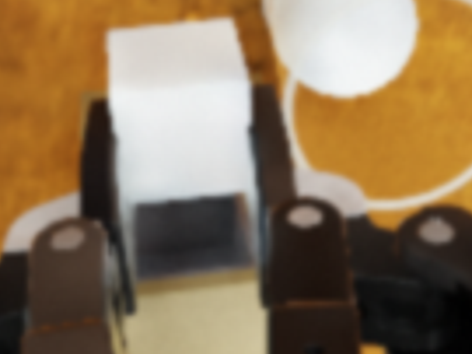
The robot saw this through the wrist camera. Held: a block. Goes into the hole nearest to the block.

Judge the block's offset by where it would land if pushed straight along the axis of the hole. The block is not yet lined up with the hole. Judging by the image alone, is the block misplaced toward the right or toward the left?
Toward the right
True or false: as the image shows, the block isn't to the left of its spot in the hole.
True
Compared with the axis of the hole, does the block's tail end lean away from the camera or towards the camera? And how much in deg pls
towards, 5°
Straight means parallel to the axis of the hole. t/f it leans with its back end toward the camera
true
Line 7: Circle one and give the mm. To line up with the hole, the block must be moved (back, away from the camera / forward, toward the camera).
Back, away from the camera, 3.7 mm
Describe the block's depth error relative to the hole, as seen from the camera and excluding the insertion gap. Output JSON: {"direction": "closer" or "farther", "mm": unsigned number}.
{"direction": "closer", "mm": 3.7}
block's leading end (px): (183, 161)
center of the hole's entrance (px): (182, 233)
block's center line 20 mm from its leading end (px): (176, 73)
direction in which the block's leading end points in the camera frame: [0.04, 0.77, 0.64]
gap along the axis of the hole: 20.2 mm
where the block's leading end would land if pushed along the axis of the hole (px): (190, 243)
